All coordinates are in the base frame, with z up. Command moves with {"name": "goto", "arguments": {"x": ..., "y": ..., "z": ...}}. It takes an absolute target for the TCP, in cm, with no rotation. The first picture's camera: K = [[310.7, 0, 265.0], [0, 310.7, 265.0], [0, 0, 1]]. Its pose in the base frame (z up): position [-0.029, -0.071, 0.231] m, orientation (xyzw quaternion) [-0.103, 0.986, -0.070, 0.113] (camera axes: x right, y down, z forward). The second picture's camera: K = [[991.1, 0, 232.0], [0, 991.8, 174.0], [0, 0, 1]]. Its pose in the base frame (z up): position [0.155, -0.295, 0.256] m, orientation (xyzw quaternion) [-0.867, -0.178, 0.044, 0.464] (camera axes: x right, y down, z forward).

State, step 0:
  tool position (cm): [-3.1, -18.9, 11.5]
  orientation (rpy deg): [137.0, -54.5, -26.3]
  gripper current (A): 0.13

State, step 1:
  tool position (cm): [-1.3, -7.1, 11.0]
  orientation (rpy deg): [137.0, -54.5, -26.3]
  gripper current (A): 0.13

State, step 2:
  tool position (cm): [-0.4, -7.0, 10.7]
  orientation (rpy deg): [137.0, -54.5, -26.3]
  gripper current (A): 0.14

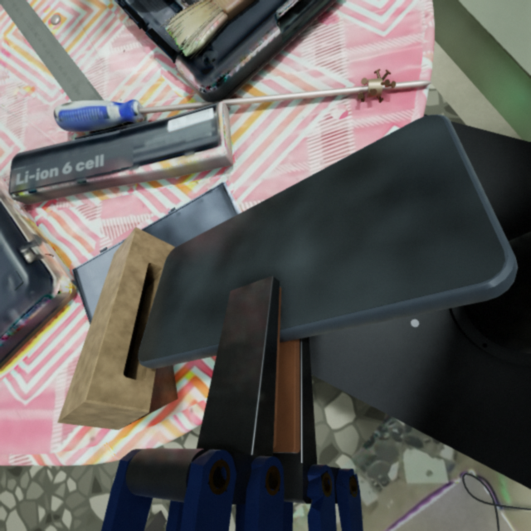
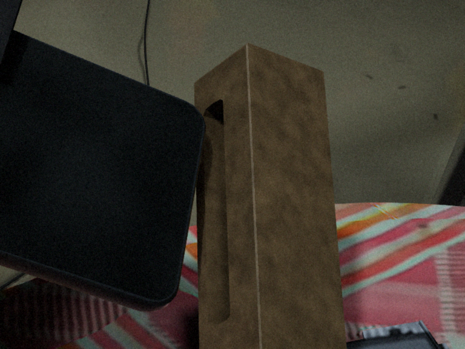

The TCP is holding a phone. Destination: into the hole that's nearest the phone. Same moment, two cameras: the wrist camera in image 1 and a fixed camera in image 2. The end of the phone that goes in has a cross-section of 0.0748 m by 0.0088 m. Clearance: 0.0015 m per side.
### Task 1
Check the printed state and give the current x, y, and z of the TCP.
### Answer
[-0.4, -7.0, 10.7]
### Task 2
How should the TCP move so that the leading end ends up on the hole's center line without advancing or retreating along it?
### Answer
{"name": "goto", "arguments": {"x": -0.4, "y": -6.8, "z": 10.9}}
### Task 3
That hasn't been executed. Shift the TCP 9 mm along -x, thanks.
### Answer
{"name": "goto", "arguments": {"x": -1.3, "y": -7.0, "z": 10.7}}
